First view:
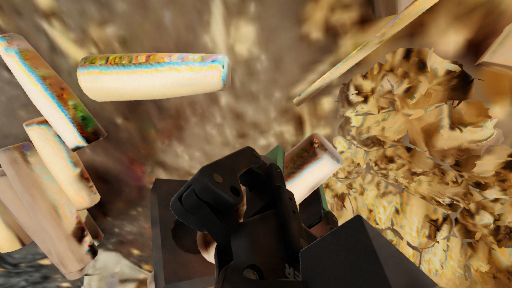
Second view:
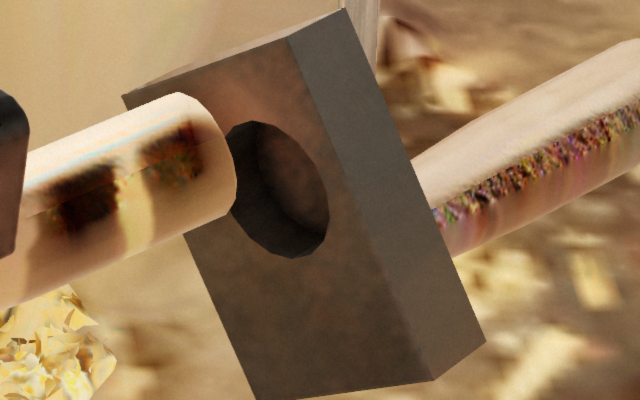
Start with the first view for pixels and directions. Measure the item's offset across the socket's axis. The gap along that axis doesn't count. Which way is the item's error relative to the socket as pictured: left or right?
Right
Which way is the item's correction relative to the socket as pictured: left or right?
Left
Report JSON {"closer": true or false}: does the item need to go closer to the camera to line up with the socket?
{"closer": false}
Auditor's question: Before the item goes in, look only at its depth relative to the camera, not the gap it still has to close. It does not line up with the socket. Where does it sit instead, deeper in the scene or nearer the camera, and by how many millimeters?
Nearer the camera, 6.1 mm
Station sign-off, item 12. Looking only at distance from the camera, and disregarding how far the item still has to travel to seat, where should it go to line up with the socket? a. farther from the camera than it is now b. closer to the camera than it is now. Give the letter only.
a
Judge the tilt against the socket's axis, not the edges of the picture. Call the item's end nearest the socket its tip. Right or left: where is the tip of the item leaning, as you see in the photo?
left
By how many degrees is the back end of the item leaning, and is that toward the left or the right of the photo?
11.2°, toward the right.
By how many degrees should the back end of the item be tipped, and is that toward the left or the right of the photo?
11.2°, toward the left.
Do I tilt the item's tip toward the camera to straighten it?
No.
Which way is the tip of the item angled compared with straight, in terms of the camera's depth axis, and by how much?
Toward the camera, 7.0°
